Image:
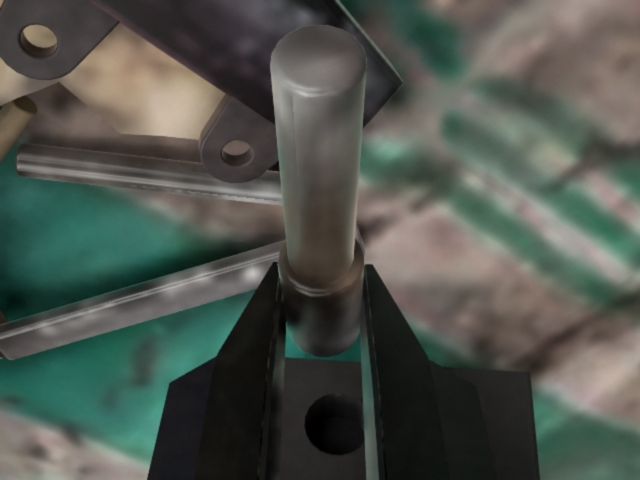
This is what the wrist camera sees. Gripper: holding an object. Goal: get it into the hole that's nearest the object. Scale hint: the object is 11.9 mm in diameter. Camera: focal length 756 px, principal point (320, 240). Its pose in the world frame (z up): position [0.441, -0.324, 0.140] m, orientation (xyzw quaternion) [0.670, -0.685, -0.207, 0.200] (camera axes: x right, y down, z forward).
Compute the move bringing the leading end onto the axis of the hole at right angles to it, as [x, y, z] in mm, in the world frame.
[-0.8, -2.0, 2.1]
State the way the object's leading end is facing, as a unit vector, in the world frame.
[-0.90, -0.01, -0.44]
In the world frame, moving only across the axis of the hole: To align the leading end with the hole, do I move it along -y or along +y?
-y
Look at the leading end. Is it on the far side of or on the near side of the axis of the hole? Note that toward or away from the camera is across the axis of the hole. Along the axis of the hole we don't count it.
far side
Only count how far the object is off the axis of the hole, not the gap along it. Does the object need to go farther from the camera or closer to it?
Closer to the camera, by 2.3 mm.
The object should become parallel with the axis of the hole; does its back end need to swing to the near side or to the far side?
far side
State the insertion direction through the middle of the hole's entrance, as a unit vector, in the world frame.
[-0.94, 0.00, -0.34]
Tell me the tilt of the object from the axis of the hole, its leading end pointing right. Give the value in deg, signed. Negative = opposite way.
0
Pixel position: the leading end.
(324, 325)
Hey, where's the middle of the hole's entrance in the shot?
(337, 423)
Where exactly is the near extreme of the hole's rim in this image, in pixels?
(338, 455)
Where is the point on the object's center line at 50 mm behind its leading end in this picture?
(313, 132)
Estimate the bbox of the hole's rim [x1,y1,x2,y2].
[304, 393, 370, 455]
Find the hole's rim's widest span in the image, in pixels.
66 px
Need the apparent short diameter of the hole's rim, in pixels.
61 px
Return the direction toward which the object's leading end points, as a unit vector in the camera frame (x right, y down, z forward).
[0.03, 0.50, 0.86]
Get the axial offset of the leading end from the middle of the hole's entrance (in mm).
34.6 mm
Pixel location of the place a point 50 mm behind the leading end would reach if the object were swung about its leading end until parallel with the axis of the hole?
(316, 95)
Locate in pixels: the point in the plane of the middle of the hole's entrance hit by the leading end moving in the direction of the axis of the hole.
(327, 412)
